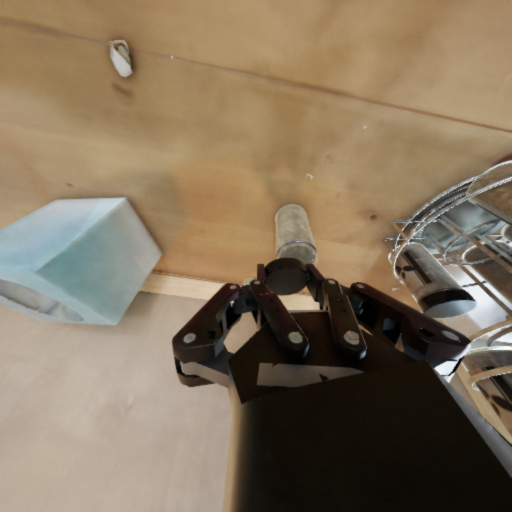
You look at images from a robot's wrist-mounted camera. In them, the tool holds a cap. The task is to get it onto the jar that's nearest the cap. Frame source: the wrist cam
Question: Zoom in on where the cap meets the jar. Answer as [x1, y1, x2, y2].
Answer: [220, 230, 340, 350]
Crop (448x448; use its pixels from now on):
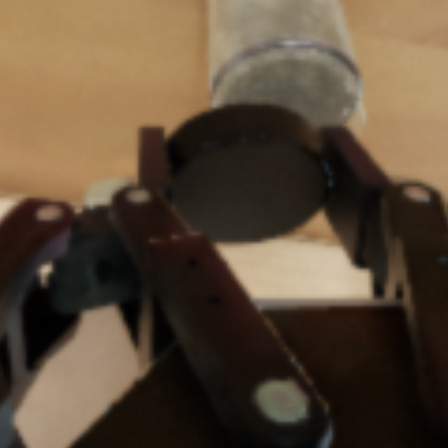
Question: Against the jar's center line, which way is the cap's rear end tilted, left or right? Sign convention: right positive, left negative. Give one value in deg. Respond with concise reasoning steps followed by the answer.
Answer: Leading end at [238, 161]
10 mm back along its center line: [244, 190]
If it were straight, that would be at [240, 191]
The difference has a component of 3.9 px right
At about 3.88 px/mm, that's 3.9 / 3.88 = 1.0 mm
Its rear end leans asin(1.0 / 10) = 6° that way, so its leading end points left
So: 6
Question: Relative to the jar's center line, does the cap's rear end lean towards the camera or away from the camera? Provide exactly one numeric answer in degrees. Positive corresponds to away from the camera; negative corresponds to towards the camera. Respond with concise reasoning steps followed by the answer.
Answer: Leading end at [238, 161]
10 mm back along its center line: [244, 190]
If it were straight, that would be at [240, 191]
The difference has a component of 0.4 px towards the camera
At about 2.31 px/mm, that's 0.4 / 2.31 = 0.2 mm
Its rear end leans asin(0.2 / 10) = 1° that way, so its leading end points away from the camera
So: -1
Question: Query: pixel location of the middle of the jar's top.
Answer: [288, 127]
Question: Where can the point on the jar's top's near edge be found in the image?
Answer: [285, 74]
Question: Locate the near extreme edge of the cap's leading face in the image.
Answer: [230, 103]
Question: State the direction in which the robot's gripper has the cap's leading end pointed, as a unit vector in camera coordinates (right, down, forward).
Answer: [-0.02, -0.68, 0.73]
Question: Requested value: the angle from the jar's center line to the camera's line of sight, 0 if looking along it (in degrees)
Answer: 48°
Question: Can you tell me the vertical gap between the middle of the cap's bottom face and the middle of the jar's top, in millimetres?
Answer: 8.8 mm
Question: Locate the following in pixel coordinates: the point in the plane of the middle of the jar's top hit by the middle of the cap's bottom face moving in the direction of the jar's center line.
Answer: [237, 136]
